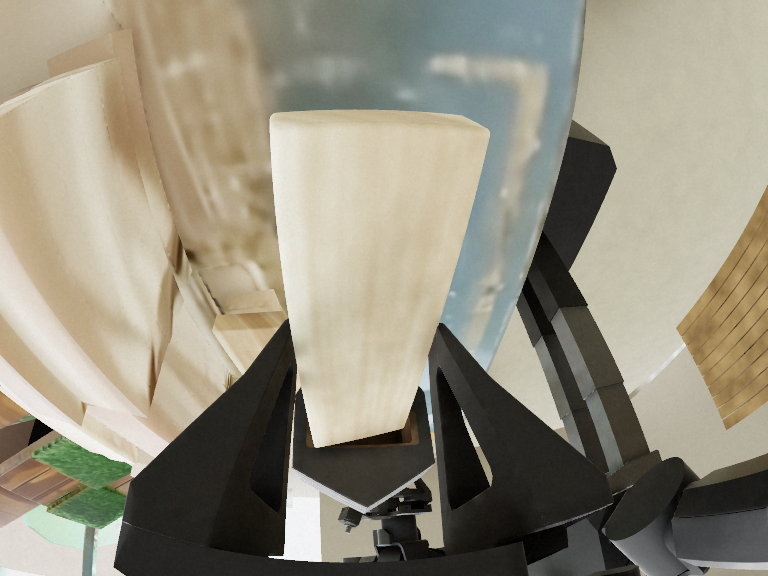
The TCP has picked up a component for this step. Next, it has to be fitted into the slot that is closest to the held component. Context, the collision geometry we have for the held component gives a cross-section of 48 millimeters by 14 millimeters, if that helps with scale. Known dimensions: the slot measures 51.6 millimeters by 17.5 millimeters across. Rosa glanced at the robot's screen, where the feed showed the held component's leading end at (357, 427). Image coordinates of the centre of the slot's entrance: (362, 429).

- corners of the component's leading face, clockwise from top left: (309, 425), (396, 406), (404, 428), (315, 449)
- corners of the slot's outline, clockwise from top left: (313, 414), (408, 412), (412, 442), (313, 445)
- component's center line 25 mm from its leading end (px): (358, 406)
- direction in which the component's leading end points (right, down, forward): [-0.09, 0.74, 0.66]
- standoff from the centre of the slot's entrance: 2 mm
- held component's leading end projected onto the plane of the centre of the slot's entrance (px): (357, 428)
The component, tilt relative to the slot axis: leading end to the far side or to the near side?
near side
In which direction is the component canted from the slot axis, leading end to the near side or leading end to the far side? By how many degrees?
4° to the near side
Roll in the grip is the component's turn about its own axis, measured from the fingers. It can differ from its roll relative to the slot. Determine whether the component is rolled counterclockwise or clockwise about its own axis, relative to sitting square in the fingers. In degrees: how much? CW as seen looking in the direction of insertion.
15° counterclockwise
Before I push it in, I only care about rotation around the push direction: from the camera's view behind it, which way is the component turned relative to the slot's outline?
Counterclockwise
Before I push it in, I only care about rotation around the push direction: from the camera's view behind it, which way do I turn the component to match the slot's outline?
Clockwise
